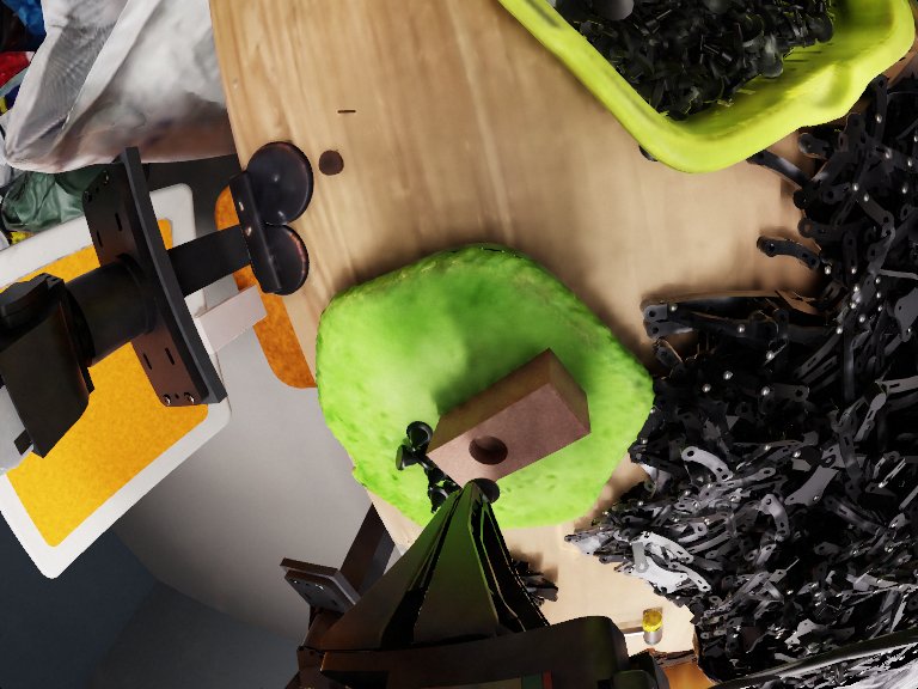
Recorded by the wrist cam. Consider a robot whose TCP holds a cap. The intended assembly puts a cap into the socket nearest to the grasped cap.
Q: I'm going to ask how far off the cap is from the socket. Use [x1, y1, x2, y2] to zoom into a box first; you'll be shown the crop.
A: [420, 400, 540, 520]
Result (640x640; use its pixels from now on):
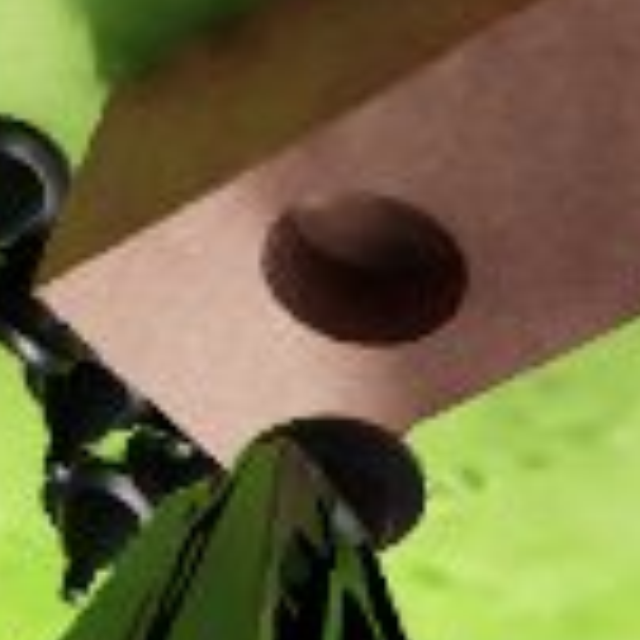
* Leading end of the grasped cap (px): (326, 475)
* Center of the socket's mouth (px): (363, 271)
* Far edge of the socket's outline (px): (347, 344)
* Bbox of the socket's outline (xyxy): [260, 191, 468, 347]
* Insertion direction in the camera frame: [0.20, -0.44, 0.87]
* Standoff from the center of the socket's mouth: 20.7 mm
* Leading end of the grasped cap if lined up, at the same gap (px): (325, 444)
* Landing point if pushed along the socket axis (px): (364, 302)
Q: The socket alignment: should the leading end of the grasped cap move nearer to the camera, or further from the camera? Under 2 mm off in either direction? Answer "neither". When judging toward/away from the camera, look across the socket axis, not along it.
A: Nearer
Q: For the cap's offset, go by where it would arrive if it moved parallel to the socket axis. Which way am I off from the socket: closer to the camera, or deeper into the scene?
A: Deeper into the scene.
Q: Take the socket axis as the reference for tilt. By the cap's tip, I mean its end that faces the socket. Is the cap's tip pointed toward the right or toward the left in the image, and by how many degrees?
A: Toward the left, 9°
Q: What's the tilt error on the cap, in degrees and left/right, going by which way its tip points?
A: 9° left
